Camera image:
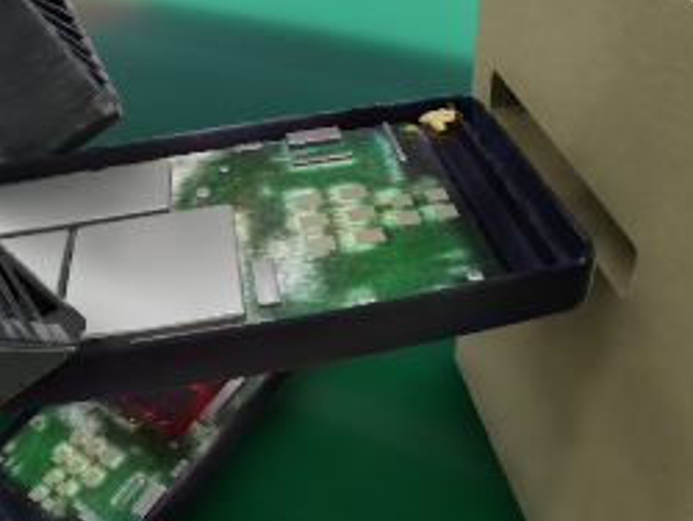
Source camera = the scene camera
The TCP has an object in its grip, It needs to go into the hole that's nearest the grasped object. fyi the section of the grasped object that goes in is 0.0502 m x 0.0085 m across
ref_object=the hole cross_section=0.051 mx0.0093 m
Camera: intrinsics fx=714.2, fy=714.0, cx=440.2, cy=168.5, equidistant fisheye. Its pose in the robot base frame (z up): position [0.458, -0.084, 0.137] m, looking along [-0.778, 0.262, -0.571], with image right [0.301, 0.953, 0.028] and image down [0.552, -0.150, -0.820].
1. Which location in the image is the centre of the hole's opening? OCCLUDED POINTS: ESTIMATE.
(550, 168)
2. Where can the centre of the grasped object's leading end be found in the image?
(528, 182)
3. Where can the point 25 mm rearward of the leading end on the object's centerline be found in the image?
(368, 210)
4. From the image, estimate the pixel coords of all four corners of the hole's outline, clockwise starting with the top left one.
(492, 67), (638, 250), (624, 303), (489, 112)
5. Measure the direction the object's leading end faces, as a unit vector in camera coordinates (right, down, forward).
[0.95, -0.15, 0.26]
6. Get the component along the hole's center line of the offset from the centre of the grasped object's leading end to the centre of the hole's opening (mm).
3.3 mm
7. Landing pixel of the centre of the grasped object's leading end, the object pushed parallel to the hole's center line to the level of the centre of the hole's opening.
(547, 179)
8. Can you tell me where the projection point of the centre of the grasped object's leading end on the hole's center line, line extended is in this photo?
(530, 171)
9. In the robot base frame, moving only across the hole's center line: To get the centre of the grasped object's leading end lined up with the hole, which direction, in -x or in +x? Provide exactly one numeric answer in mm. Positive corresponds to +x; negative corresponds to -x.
0.3
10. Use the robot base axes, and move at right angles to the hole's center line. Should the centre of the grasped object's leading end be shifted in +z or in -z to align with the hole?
+z
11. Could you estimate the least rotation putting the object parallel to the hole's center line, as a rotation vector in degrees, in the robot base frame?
[0, 0, 0]
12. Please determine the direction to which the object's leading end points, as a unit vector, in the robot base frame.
[0.00, 1.00, 0.01]
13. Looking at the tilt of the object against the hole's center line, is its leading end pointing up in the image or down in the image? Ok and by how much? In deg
0°
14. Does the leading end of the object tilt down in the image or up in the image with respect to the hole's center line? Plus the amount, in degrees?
0°
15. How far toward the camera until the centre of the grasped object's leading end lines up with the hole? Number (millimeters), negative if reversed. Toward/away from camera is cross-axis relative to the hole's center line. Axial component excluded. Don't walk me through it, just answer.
1.6
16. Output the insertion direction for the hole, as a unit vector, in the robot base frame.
[0.00, 1.00, 0.00]
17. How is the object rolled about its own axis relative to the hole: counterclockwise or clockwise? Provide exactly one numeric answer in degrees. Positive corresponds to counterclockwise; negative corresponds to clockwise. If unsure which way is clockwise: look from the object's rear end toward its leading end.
3
